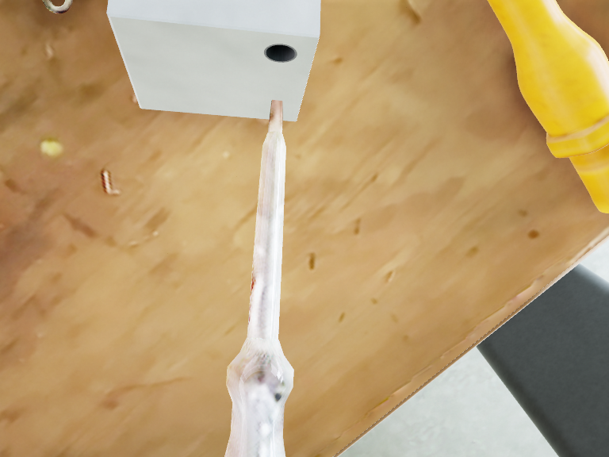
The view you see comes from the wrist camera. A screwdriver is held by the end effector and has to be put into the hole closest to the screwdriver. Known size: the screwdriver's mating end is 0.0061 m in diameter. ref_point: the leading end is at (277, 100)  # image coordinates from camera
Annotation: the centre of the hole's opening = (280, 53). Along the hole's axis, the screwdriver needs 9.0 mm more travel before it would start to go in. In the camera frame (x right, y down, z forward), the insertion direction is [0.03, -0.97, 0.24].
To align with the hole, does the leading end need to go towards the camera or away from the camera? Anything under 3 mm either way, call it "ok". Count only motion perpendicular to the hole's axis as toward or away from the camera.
Towards

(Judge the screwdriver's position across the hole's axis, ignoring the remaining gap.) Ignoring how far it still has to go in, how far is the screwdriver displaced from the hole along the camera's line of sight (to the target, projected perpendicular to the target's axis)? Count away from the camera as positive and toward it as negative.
+5.5 mm

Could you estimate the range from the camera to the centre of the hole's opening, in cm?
13.1 cm

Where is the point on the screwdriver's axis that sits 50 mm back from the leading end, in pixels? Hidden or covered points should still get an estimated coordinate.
(263, 317)

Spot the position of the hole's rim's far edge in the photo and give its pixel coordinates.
(280, 61)

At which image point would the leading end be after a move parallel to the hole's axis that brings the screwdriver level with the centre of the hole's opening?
(278, 66)

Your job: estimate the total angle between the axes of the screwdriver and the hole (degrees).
0.9 deg
